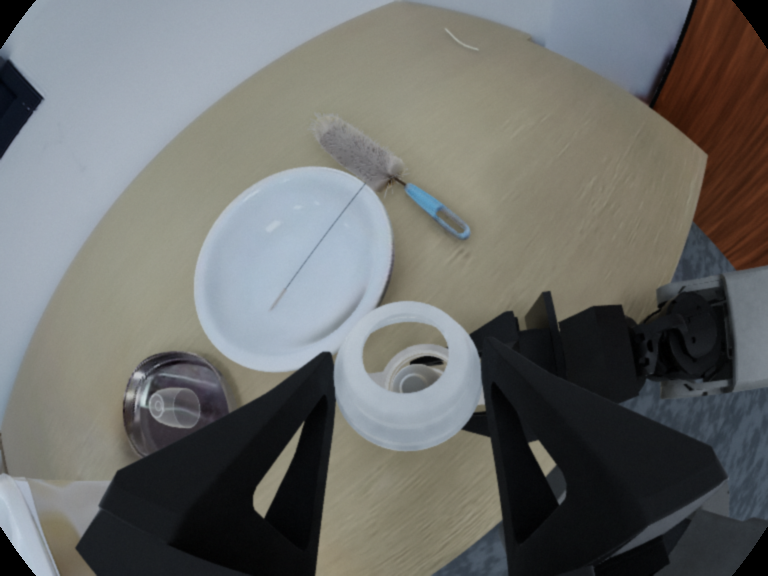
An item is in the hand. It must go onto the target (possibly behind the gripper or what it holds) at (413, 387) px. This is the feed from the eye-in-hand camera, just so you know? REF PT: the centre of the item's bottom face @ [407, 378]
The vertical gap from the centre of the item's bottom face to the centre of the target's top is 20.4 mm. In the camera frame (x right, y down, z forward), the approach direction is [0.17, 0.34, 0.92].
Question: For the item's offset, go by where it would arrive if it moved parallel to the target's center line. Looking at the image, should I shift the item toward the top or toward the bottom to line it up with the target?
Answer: Shift it toward the bottom of the image.
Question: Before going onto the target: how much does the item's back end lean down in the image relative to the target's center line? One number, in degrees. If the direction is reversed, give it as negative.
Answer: -16
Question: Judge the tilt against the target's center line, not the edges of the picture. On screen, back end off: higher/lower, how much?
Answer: Higher, 16°
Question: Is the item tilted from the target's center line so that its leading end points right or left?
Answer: Left
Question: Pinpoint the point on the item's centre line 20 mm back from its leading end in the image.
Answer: [405, 356]
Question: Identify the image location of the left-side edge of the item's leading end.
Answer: [336, 377]
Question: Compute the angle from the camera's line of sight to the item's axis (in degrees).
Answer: 19°
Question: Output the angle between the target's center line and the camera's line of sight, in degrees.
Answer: 5°
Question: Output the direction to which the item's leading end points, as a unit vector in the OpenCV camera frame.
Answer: [0.10, 0.59, 0.80]
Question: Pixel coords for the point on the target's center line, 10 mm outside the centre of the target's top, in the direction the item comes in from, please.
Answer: [411, 386]
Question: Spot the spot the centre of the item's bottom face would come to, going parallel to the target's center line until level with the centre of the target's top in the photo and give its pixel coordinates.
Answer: [412, 381]
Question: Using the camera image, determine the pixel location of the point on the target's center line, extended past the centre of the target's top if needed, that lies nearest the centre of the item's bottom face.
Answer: [409, 385]
